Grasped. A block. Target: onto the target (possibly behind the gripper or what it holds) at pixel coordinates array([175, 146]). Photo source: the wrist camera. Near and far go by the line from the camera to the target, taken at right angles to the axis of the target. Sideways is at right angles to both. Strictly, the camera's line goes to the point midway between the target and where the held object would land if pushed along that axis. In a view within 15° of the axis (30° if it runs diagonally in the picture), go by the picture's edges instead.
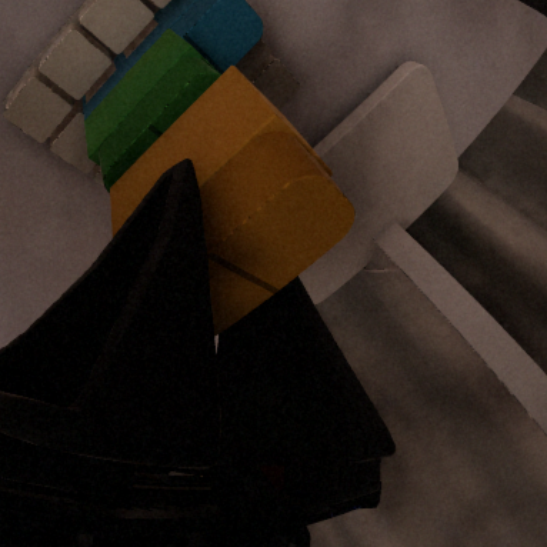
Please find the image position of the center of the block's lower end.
(196, 153)
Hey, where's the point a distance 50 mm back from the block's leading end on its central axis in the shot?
(237, 253)
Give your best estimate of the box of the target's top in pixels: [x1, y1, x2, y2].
[104, 73, 246, 212]
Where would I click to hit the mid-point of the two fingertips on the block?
(221, 187)
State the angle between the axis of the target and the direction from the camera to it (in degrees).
31 degrees
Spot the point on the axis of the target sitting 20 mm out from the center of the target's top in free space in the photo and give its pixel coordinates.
(191, 174)
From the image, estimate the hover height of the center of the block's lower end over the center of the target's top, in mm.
6.8 mm
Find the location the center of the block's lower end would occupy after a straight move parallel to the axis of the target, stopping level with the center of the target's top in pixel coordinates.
(191, 144)
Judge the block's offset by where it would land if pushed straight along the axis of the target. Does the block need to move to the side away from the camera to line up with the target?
No
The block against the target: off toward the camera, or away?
away
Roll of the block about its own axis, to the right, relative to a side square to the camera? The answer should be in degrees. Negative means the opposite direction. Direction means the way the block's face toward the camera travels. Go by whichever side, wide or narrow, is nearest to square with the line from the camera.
-26
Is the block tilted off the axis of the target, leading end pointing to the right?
yes
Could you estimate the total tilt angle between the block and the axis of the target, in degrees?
6 degrees
